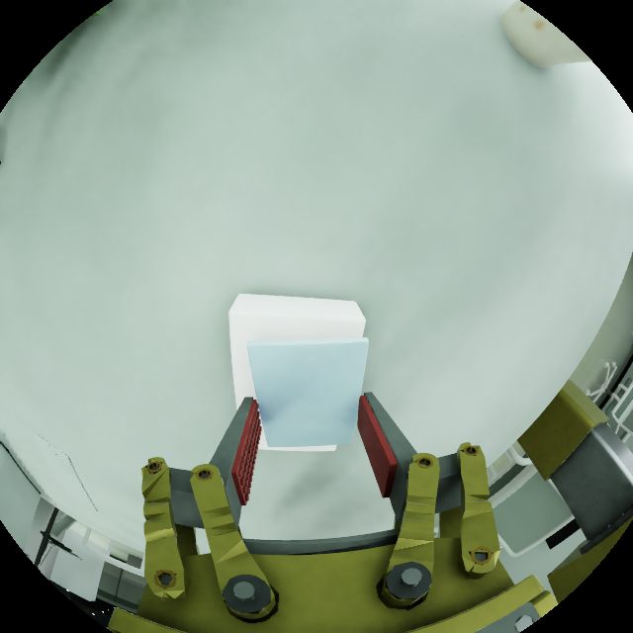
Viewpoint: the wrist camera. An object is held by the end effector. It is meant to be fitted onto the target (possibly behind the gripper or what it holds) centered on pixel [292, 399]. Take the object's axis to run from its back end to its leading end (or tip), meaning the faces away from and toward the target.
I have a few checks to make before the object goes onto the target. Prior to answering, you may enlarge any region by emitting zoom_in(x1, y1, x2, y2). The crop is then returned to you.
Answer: zoom_in(160, 200, 500, 540)
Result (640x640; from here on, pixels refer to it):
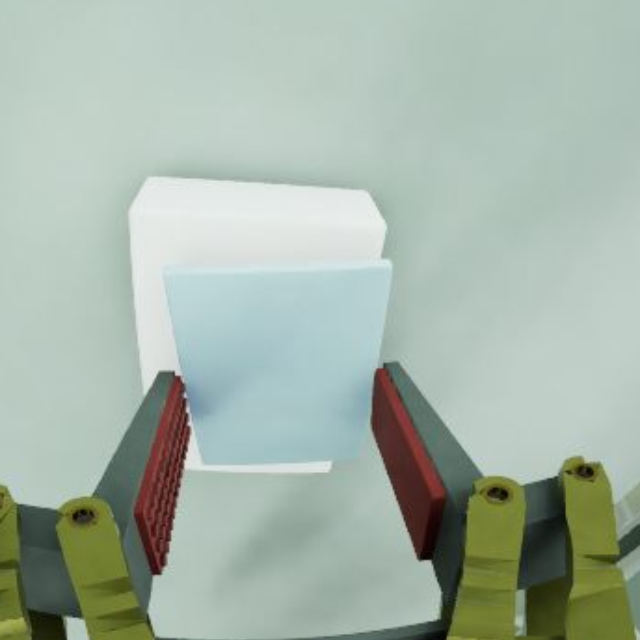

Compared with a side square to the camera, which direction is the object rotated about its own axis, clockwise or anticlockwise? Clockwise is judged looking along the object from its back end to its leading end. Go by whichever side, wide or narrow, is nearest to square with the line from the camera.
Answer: Clockwise

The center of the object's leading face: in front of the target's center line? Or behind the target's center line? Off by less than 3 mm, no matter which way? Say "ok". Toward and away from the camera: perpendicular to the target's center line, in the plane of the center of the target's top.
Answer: ok

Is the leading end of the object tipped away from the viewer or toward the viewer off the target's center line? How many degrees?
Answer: 4° toward

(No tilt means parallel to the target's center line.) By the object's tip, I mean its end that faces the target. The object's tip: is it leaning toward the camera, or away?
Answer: toward

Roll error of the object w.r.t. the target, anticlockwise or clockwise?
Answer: Anticlockwise

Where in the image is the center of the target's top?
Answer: [248, 374]

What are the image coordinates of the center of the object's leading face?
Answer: [279, 379]

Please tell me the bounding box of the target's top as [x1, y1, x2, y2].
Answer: [126, 207, 389, 474]

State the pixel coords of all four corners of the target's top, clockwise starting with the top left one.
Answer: [126, 207], [389, 224], [330, 474], [153, 468]

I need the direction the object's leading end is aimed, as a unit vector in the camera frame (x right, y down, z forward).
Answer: [-0.07, -0.49, 0.87]

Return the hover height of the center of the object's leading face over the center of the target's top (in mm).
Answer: 3.7

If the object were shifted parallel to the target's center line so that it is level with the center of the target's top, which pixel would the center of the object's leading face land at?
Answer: [279, 371]
